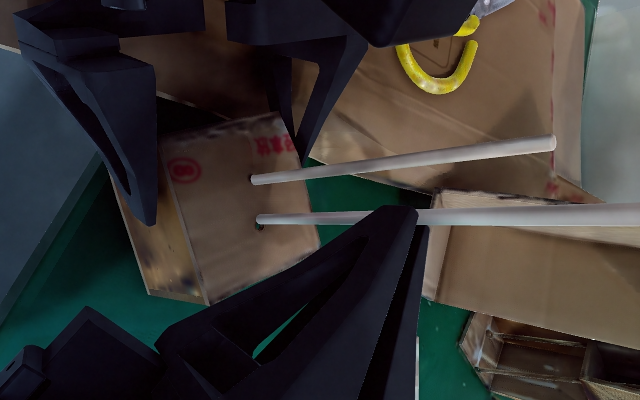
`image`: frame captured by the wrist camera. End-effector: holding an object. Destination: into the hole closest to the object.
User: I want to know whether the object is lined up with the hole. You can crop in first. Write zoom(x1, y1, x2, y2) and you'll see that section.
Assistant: zoom(220, 180, 320, 280)
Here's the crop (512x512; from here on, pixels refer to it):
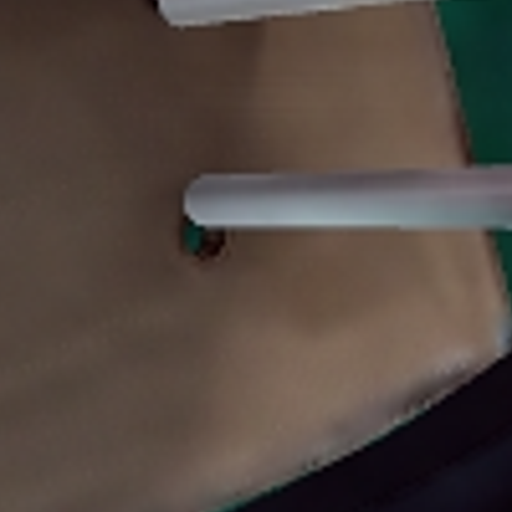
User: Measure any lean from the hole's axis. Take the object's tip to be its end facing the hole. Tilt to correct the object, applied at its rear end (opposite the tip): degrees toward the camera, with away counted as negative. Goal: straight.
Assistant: -7°
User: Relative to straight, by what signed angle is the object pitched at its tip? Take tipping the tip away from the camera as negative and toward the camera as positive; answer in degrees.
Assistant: -7°
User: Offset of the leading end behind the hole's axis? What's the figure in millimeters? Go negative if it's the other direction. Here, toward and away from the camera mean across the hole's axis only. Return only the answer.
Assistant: -0.8
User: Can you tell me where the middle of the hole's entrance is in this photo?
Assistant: (205, 235)
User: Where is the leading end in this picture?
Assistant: (203, 200)
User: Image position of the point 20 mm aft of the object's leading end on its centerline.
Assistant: (307, 199)
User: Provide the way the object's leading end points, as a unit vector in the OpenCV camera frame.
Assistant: [-0.57, 0.04, 0.82]
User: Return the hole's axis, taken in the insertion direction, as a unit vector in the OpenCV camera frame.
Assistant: [-0.66, 0.04, 0.75]
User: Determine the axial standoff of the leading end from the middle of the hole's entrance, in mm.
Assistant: 0.8
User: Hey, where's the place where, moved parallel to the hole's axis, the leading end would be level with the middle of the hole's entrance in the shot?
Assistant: (198, 200)
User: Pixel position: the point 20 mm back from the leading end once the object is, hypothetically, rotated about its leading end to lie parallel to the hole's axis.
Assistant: (330, 199)
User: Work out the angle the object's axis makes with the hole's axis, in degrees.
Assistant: 7
